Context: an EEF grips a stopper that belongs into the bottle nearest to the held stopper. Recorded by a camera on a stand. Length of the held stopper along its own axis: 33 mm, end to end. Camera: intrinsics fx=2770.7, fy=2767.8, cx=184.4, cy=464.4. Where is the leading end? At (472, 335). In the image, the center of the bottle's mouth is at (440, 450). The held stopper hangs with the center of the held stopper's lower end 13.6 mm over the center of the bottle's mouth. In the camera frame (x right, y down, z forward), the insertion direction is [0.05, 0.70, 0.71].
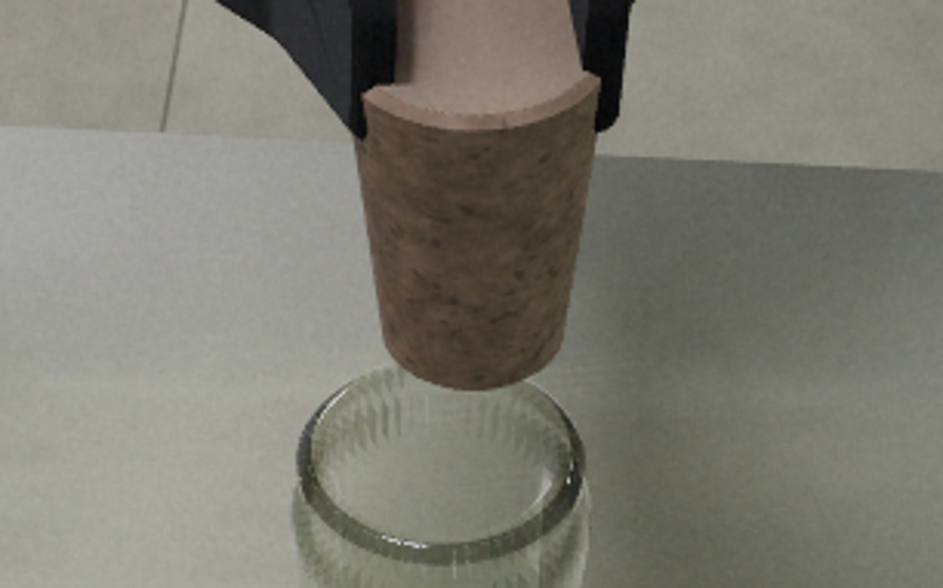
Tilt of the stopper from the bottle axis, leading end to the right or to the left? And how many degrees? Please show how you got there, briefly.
Leading end at (472, 335)
30 mm back along its center line: (475, 72)
If it were straight, that would be at (482, 77)
The difference has a component of 7.8 px to the left
At about 11.81 px/mm, that's 7.8 / 11.81 = 0.7 mm
Its tail end leans asin(0.7 / 30) = 1° that way, so its leading end points to the right
So: Right, 1 deg

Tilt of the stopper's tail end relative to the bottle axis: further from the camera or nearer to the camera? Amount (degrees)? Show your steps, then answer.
Leading end at (472, 335)
30 mm back along its center line: (475, 72)
If it were straight, that would be at (482, 77)
The difference has a component of 4.6 px further from the camera
At about 7.21 px/mm, that's 4.6 / 7.21 = 0.6 mm
Its tail end leans asin(0.6 / 30) = 1° that way, so its leading end points nearer to the camera
So: Further, 1 deg

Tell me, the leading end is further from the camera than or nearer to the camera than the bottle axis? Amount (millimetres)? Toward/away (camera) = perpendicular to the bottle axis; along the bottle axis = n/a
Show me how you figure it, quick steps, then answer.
Leading end at (472, 335), bottle at (440, 450)
Gap along the axis ≈ 13.6 mm
Pushed straight in, it lands at (468, 439)
Its miss has a component of 11.9 px further from the camera
Scale that way ≈ 7.36 px/mm
Offset = 11.9 / 7.36 = 1.6 mm
So: Further, 1.6 mm

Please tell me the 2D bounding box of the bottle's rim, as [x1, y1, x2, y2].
[325, 371, 555, 533]

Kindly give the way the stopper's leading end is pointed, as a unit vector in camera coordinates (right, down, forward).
[0.07, 0.72, 0.69]

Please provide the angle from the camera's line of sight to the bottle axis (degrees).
45 deg

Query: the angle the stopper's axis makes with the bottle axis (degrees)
2 deg
